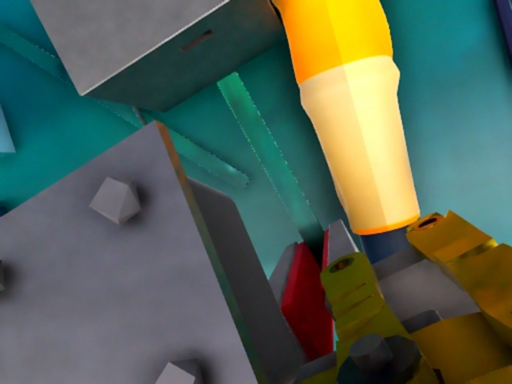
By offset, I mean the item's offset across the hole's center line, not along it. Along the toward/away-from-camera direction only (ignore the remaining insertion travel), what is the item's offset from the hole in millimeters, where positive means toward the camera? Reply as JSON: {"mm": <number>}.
{"mm": -2}
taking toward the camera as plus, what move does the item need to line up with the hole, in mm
+2 mm
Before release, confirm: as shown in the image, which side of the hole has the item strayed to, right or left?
Right
